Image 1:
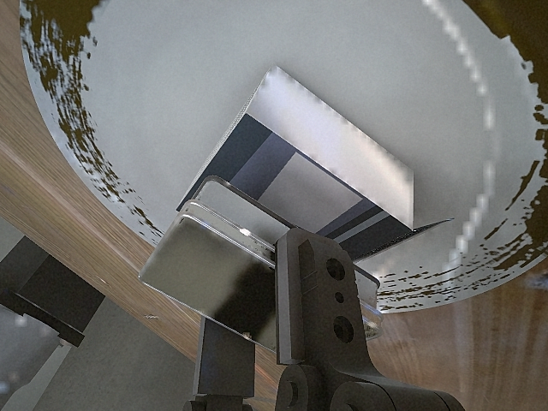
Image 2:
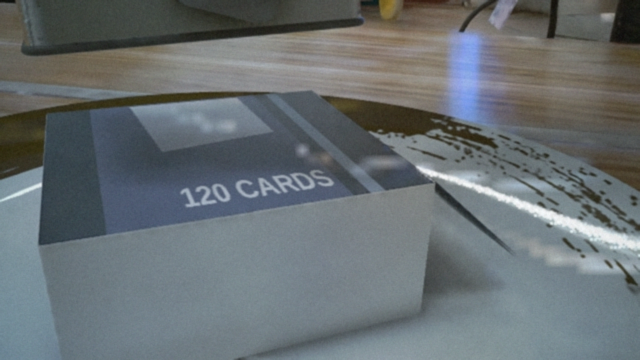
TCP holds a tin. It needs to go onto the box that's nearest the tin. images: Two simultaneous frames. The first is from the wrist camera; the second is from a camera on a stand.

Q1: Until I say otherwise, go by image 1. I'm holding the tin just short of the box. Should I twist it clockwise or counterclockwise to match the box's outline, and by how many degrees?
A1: Clockwise, 2 degrees.
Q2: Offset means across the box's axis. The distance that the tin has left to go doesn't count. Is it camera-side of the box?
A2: Yes.
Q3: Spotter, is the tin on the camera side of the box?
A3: Yes
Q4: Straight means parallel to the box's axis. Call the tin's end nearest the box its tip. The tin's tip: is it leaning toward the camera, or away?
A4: away
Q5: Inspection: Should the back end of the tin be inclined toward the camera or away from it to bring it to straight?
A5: The back end should be inclined 5° away from the camera.
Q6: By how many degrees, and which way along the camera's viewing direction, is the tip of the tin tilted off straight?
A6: 5° away from the camera
